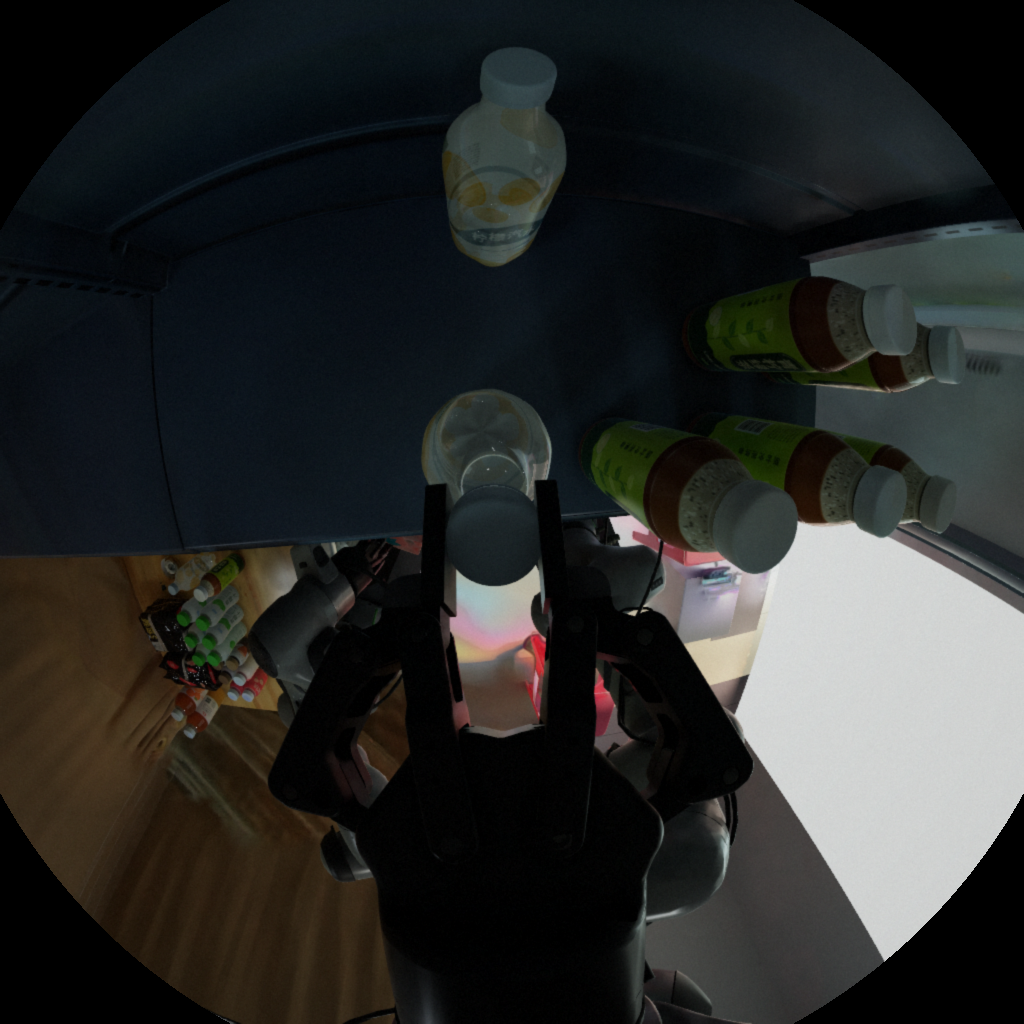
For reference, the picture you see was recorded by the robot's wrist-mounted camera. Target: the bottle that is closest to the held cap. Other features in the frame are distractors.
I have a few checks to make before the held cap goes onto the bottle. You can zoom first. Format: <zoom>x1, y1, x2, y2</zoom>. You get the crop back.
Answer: <zoom>400, 430, 600, 630</zoom>
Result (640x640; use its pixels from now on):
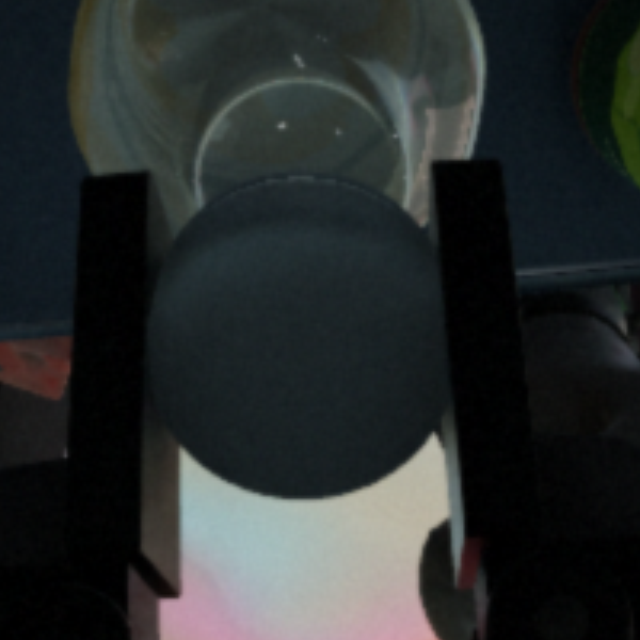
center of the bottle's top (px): [298, 182]
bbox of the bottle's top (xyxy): [182, 70, 412, 290]
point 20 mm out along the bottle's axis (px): [308, 236]
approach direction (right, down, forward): [-0.09, -0.31, 0.95]
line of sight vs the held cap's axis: 19.9°
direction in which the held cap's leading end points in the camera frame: [-0.03, -0.30, 0.95]
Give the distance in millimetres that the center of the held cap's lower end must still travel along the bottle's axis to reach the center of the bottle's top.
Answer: Unclear when looking along the axis: about 0 to 13 mm. A side view would help.
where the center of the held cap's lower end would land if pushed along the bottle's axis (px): [298, 280]
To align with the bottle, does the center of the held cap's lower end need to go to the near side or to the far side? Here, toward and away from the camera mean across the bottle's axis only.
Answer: near side
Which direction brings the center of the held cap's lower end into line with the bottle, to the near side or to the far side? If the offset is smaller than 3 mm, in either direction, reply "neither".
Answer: near side
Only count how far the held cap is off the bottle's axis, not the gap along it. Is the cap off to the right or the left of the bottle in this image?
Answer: The left
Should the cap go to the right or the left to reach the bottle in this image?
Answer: The right
